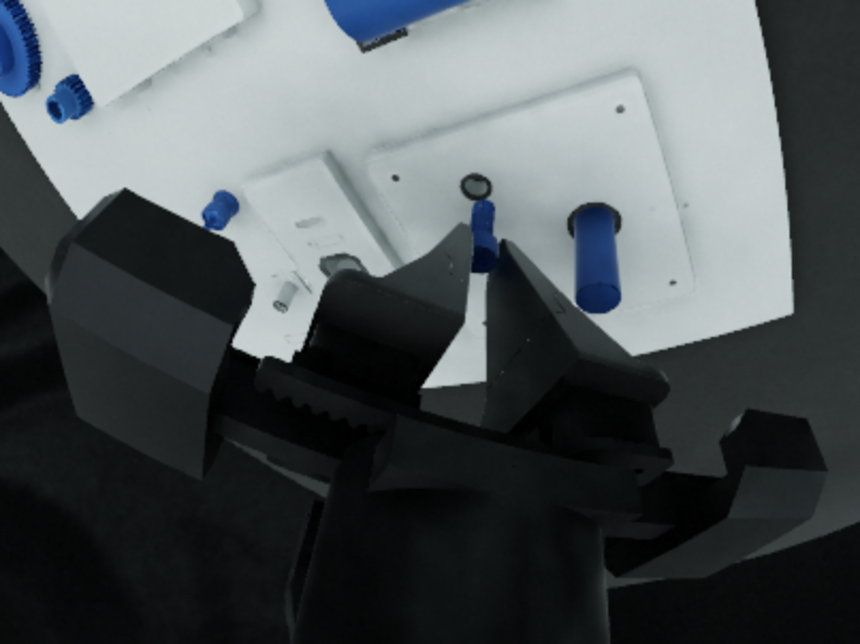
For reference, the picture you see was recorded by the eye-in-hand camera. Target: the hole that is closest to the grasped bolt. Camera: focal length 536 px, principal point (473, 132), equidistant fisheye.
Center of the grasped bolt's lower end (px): (483, 208)
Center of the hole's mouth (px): (476, 187)
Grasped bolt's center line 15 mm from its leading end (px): (481, 234)
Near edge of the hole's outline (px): (478, 178)
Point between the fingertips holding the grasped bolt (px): (484, 240)
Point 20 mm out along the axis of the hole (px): (468, 220)
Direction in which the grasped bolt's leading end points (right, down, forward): [0.08, -0.49, 0.87]
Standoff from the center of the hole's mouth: 11 mm
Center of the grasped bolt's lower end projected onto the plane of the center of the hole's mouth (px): (487, 190)
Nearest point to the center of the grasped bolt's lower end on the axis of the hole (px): (472, 204)
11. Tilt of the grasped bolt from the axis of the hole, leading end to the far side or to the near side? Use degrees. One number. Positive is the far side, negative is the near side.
2
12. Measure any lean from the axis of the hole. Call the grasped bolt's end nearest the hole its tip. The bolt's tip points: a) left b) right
a
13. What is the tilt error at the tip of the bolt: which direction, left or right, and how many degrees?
Left, 4°
